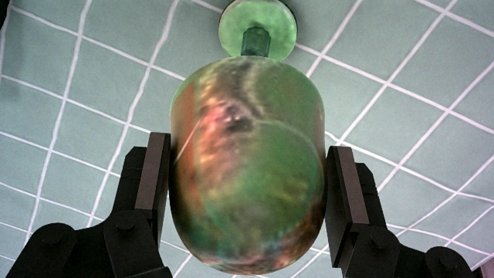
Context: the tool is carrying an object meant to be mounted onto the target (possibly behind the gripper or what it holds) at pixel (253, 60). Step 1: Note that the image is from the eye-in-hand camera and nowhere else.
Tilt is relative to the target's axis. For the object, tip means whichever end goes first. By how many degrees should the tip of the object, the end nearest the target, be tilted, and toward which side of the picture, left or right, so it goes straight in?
5° to the right

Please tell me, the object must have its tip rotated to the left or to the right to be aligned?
To the right.

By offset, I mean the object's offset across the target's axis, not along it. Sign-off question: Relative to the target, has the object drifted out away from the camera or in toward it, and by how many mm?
In toward the camera, 3.5 mm

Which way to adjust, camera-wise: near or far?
Far.

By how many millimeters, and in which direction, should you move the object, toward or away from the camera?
3.5 mm away from the camera
